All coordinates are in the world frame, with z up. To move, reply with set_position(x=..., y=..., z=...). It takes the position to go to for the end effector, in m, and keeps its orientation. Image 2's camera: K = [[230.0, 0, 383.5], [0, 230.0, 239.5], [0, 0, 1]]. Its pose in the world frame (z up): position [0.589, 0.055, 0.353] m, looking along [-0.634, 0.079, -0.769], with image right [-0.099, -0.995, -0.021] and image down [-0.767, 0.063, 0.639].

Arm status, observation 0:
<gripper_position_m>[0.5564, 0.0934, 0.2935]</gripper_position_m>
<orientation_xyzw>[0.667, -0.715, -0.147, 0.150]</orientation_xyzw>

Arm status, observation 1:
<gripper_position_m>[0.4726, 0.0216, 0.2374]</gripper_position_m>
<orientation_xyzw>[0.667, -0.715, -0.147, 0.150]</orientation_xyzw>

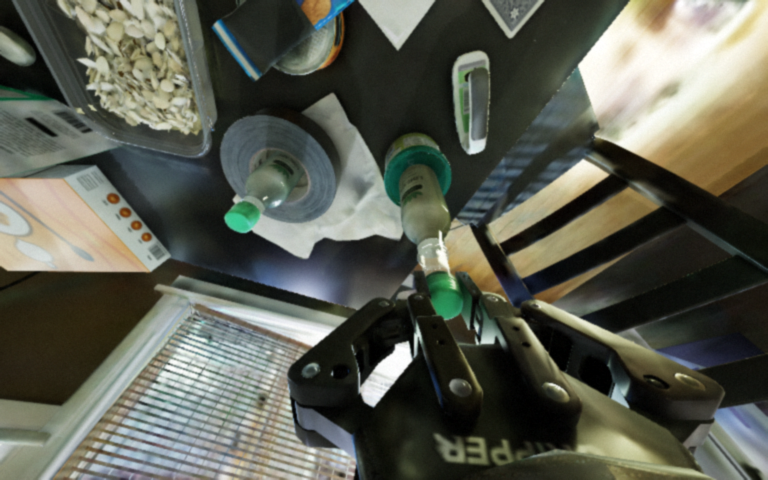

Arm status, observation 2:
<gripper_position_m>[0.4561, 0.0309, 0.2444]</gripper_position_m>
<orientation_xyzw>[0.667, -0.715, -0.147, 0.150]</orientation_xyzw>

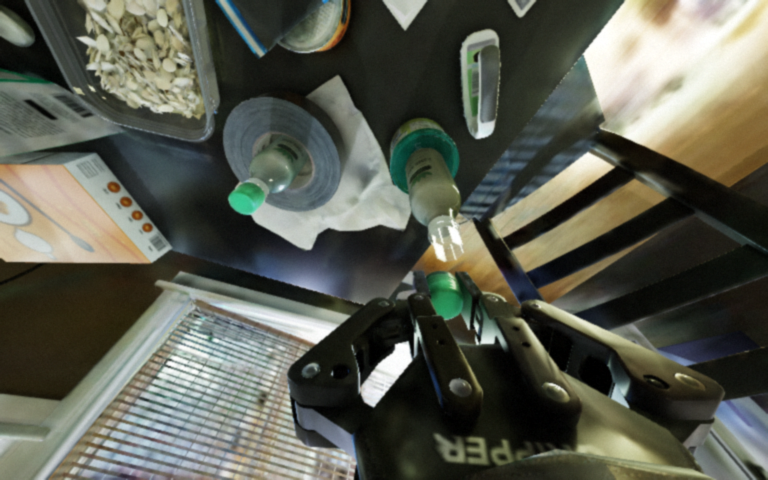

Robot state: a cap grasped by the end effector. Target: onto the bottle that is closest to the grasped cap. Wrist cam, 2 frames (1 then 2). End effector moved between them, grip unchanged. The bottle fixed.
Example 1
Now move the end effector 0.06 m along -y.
set_position(x=0.4561, y=-0.0291, z=0.2444)
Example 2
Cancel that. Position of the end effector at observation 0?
[0.5564, 0.0934, 0.2935]
